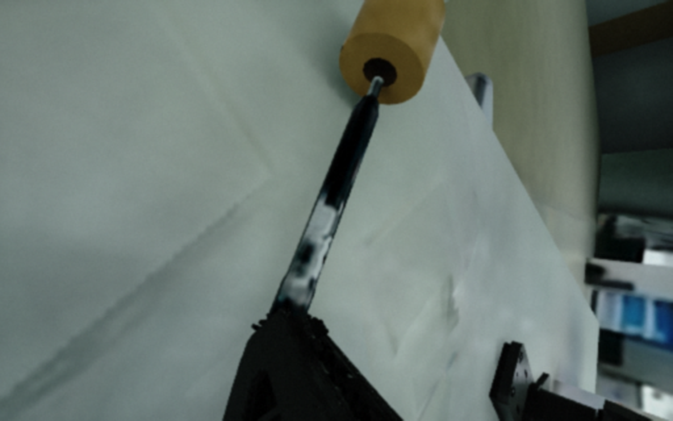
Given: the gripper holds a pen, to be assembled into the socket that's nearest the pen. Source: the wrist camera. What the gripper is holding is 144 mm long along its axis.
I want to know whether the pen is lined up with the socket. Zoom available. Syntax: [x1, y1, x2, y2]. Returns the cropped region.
[300, 50, 440, 190]
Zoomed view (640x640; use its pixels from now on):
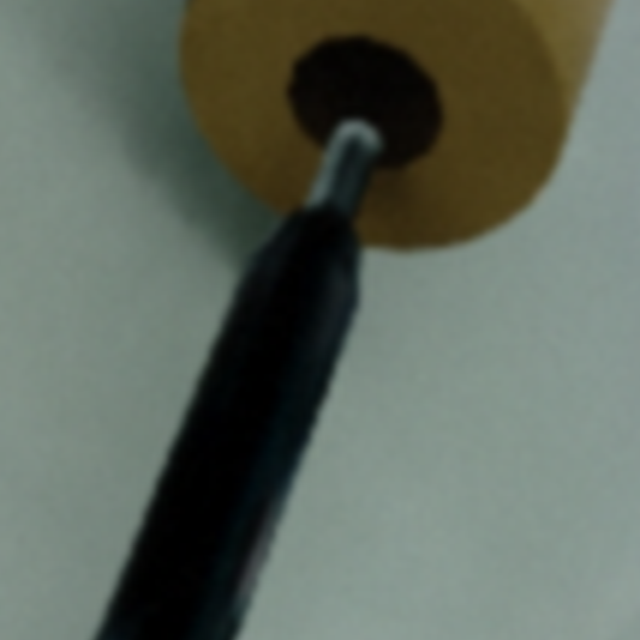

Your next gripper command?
It's lined up and straight, so push it straight in.
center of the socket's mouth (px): (364, 106)
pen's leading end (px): (357, 142)
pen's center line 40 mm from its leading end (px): (213, 517)
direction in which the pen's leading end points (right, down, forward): [0.33, -0.89, 0.32]
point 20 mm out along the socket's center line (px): (292, 283)
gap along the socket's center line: 2.3 mm
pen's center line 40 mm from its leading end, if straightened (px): (206, 518)
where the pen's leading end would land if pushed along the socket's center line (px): (365, 123)
